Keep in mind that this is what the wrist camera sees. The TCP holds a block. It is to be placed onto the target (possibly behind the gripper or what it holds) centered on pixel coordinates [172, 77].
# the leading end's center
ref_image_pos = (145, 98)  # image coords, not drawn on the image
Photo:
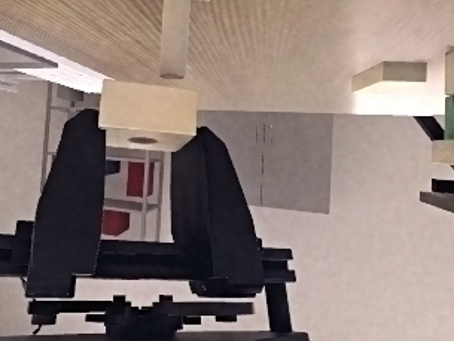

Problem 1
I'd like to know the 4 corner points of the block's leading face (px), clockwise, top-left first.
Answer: (101, 77), (199, 88), (178, 114), (100, 106)
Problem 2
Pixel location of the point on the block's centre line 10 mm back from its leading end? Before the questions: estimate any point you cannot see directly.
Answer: (143, 126)
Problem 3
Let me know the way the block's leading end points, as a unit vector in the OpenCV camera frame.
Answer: [0.06, -0.97, 0.25]
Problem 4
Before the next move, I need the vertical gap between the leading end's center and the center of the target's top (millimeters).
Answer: 7.6 mm
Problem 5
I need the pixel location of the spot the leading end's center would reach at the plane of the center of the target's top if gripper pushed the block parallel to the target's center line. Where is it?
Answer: (146, 76)
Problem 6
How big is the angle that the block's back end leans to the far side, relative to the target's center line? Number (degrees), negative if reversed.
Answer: -12
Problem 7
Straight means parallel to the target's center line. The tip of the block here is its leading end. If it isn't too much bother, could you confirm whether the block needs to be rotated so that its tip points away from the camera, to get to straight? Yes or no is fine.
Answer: No
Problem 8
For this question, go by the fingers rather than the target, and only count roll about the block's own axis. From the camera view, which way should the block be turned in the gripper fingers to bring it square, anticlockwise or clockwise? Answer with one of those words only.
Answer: clockwise
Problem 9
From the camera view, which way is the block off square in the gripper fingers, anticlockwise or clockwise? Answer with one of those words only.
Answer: anticlockwise
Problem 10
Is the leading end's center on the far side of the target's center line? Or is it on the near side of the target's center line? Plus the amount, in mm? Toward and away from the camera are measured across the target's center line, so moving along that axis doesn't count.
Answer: Can't tell exactly from this view: somewhere between 2.0 mm to the near side and 10.0 mm to the far side. I'd look again from closer, or from another side.
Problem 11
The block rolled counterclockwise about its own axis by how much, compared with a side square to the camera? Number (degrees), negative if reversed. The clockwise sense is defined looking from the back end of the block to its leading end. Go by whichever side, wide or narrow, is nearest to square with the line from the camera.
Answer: -6
